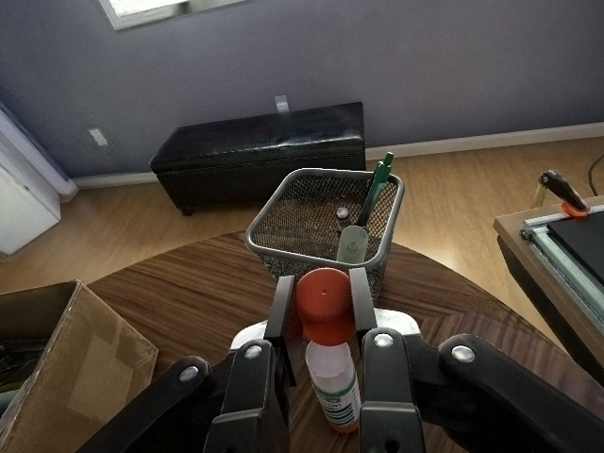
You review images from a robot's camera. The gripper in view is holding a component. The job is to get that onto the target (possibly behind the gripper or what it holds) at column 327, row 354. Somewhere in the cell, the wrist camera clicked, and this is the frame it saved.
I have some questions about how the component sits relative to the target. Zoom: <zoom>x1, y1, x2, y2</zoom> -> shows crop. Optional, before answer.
<zoom>240, 250, 390, 400</zoom>
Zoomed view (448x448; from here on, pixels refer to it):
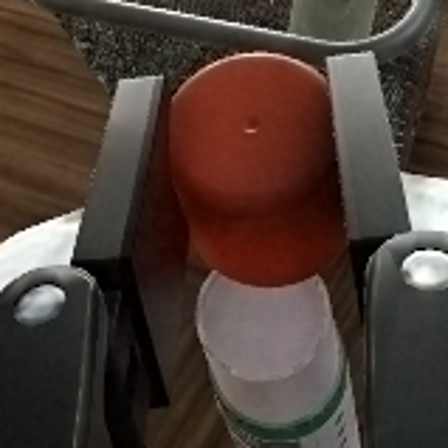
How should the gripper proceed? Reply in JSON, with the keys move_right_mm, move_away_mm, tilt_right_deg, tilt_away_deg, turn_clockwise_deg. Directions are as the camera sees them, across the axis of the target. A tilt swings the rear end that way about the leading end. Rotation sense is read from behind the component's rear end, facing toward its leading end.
{"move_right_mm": -5.5, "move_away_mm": -1.9, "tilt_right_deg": 1, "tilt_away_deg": 1, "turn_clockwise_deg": 0}
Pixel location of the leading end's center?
(270, 203)
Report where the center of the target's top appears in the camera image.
(262, 310)
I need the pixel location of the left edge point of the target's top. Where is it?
(196, 327)
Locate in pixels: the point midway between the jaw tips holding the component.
(256, 123)
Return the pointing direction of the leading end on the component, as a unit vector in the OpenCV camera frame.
[0.19, 0.70, 0.69]
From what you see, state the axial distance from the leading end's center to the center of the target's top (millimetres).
29.8 mm
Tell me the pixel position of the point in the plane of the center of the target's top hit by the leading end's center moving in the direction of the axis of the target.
(290, 292)
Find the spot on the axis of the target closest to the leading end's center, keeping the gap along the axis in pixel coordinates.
(237, 224)
